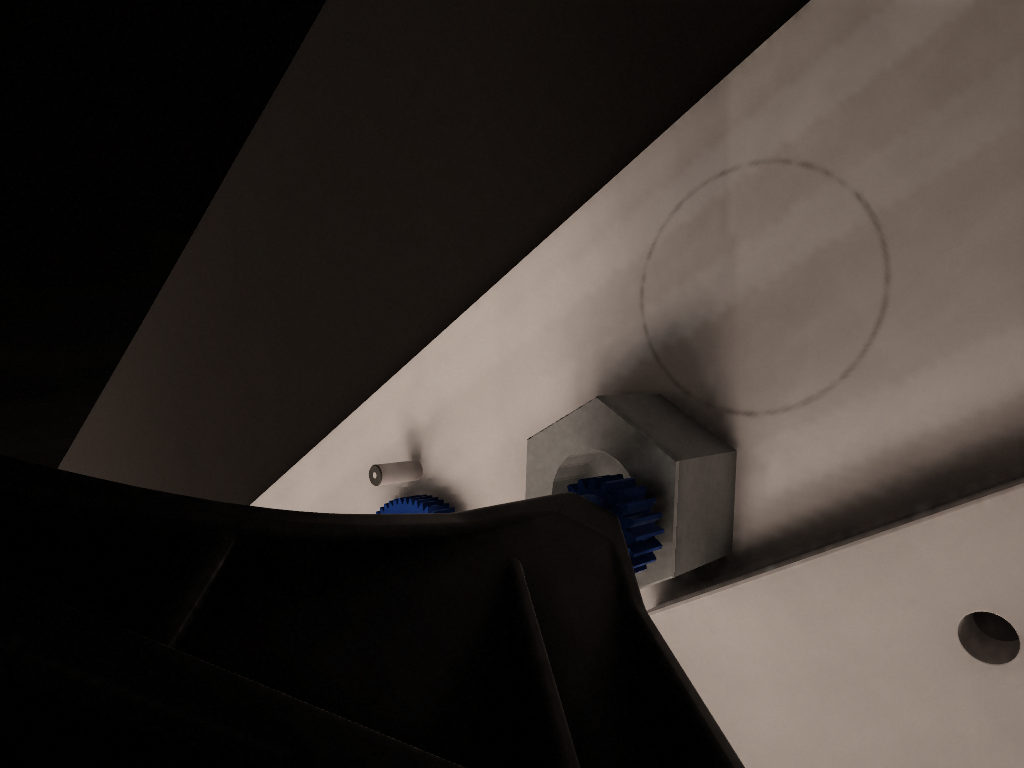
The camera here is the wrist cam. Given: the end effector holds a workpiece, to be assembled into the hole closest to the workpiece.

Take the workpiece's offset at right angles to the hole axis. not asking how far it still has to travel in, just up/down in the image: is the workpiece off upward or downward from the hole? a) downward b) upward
a

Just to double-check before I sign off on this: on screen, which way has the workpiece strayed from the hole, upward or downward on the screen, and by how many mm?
Downward, 6 mm

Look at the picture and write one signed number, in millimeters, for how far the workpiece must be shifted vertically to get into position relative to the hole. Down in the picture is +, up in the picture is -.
-6 mm

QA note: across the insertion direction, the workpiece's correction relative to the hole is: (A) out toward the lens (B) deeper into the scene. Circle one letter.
B
